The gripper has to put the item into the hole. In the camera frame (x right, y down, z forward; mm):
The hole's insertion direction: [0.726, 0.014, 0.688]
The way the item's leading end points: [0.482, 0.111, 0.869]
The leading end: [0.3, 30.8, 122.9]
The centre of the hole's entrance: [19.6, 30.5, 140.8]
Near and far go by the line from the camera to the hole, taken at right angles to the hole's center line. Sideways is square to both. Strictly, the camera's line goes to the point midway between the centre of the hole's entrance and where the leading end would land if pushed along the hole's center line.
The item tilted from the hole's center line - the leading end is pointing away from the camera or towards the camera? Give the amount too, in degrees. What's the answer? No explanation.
away, 18 degrees
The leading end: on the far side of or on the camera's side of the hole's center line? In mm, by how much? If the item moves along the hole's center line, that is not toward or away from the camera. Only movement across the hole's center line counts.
far side, 0.5 mm
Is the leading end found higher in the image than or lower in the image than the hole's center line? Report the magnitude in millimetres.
lower, 0.6 mm
